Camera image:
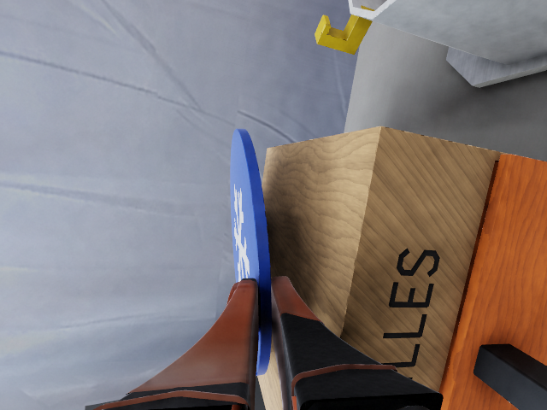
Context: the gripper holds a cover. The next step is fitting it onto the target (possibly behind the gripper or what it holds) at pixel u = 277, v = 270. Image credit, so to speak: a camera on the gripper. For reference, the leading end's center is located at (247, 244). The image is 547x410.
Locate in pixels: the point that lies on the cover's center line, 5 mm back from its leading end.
(240, 245)
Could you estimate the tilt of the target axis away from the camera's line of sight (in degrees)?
73 deg
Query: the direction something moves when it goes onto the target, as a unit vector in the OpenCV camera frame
[0.96, 0.11, 0.26]
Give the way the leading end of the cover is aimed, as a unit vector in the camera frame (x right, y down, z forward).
[0.97, -0.06, 0.22]
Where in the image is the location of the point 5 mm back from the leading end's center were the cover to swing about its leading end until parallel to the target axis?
(240, 244)
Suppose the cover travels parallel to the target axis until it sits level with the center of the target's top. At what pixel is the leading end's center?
(279, 247)
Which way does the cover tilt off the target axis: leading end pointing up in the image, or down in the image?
Up
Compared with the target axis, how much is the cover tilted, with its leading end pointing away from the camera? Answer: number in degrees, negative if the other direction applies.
-4
